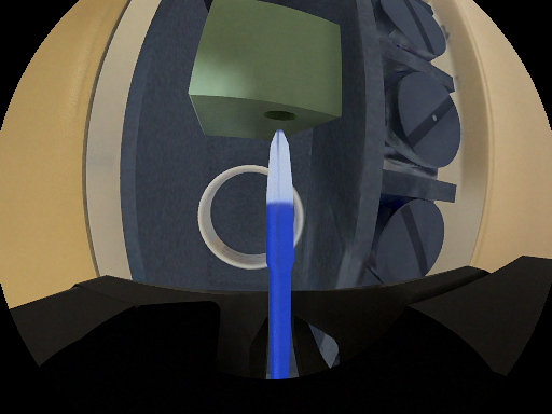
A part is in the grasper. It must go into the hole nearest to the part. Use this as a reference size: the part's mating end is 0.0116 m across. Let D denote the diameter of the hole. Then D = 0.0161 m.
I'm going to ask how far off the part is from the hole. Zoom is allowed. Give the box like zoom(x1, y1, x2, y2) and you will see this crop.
zoom(220, 100, 360, 240)
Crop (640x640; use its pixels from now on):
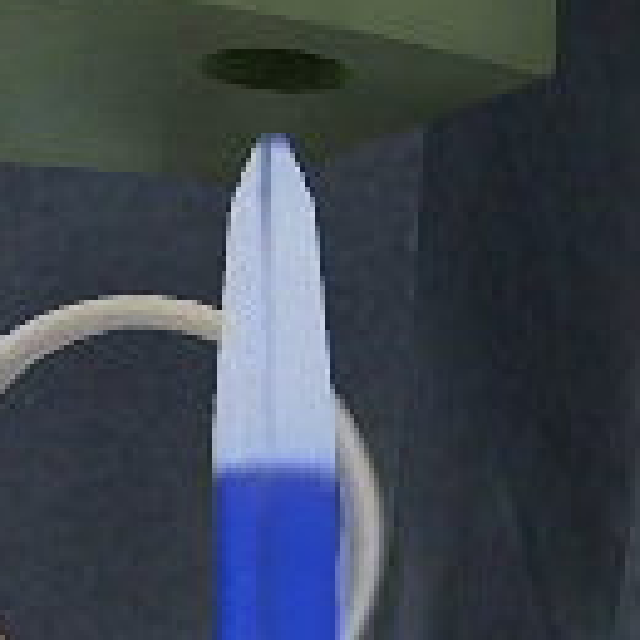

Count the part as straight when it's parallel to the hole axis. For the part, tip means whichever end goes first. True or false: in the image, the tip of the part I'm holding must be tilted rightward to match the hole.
True

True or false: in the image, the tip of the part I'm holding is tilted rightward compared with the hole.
False

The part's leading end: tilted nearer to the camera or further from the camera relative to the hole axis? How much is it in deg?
16.8° further

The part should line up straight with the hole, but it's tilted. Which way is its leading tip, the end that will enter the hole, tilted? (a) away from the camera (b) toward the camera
a
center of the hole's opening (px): [275, 71]
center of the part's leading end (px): [272, 138]
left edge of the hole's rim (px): [196, 66]
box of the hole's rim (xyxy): [196, 47, 353, 91]
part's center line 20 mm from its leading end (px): [273, 319]
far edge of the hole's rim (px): [274, 91]
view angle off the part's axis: 61.3°
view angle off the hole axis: 73.7°
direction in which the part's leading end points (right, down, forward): [0.00, -0.99, 0.11]
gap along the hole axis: 7 mm
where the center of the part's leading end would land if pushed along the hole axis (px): [277, 78]
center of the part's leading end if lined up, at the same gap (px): [270, 133]
